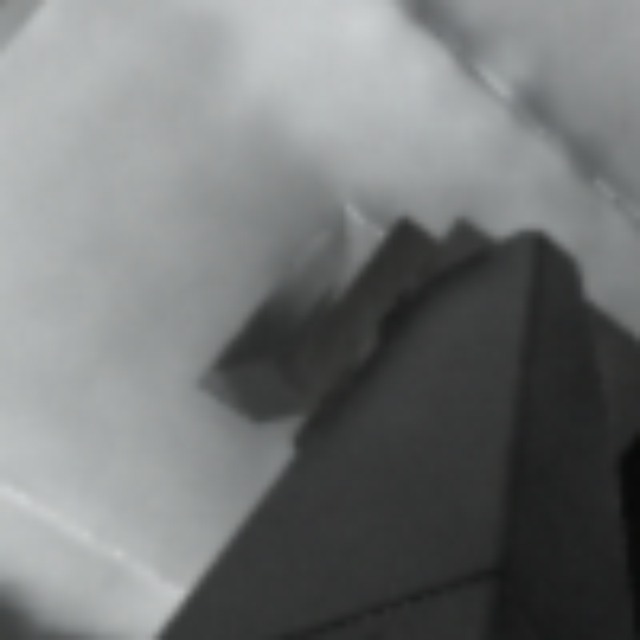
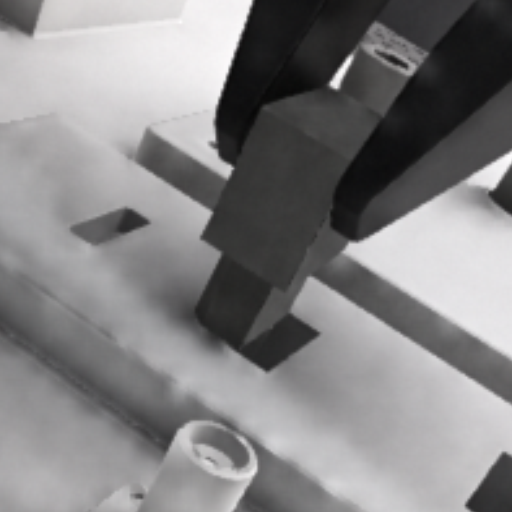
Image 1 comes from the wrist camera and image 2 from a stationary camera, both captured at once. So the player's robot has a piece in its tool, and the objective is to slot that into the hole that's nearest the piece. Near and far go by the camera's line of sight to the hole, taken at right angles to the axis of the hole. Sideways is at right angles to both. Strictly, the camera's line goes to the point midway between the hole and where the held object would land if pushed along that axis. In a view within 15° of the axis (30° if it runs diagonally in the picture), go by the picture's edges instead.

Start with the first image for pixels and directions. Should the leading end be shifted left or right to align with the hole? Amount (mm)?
left, 3.9 mm
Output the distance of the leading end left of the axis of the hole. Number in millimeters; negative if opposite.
-3.9
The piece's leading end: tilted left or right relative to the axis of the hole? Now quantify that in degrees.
left, 1°
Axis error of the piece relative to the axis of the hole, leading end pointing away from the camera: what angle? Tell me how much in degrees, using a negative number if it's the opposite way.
0
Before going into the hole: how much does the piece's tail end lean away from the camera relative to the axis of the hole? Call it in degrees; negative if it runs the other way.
0
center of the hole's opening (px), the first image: [313, 327]
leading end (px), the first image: [376, 321]
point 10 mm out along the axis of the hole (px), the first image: [361, 376]
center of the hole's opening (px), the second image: [265, 330]
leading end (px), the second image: [239, 314]
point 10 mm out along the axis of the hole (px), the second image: [301, 265]
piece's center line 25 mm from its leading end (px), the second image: [335, 131]
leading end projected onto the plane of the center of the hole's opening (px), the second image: [234, 324]
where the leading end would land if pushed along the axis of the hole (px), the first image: [368, 314]
